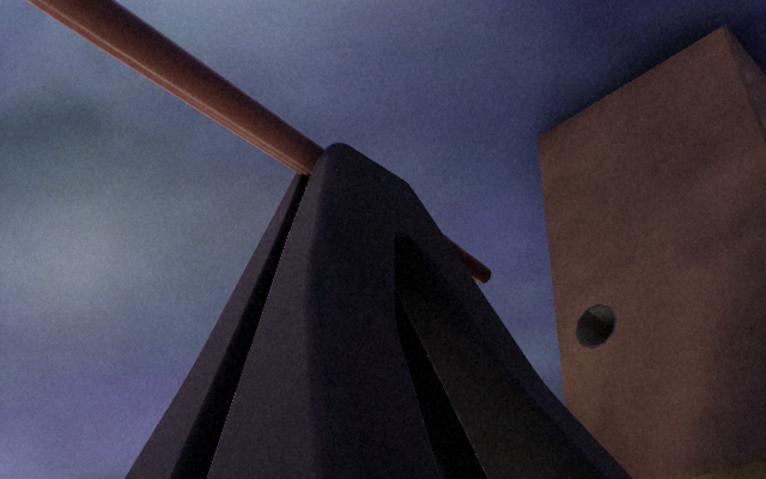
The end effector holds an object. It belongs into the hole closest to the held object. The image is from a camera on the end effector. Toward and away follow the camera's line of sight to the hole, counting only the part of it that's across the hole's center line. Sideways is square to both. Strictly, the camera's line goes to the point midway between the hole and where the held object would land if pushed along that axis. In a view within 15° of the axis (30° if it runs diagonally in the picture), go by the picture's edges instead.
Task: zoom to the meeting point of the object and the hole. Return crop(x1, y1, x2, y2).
crop(410, 210, 620, 420)
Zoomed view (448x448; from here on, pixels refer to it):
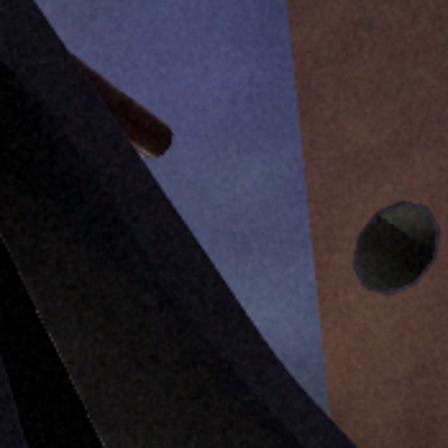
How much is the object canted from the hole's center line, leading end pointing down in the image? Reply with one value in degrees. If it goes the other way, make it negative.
0
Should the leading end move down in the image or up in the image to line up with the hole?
Up
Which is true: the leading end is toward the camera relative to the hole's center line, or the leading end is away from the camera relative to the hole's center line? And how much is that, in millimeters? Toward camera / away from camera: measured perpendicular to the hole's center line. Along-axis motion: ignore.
0.2 mm away
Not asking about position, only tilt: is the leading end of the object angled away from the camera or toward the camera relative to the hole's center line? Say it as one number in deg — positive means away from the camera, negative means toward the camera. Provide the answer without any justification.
3
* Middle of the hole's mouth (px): (395,247)
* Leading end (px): (157,141)
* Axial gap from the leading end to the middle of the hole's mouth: 26.3 mm
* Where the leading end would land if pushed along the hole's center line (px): (367,283)
